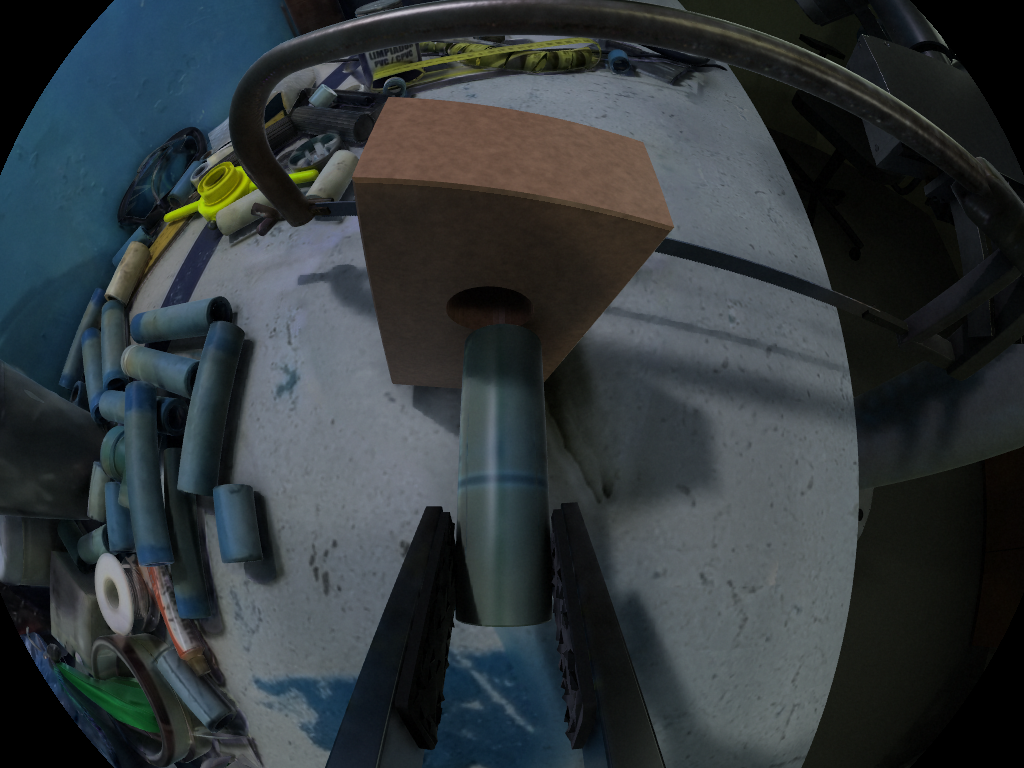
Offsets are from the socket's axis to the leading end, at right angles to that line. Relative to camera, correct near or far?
Near
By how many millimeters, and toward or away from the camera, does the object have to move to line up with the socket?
13.9 mm toward the camera.
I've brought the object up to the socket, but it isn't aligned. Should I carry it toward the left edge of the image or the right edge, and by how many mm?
The left edge, 4.1 mm
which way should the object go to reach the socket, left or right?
left
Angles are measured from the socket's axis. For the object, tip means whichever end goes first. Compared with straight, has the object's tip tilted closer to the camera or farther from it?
Farther from the camera.
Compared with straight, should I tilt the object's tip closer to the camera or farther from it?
Closer to the camera.
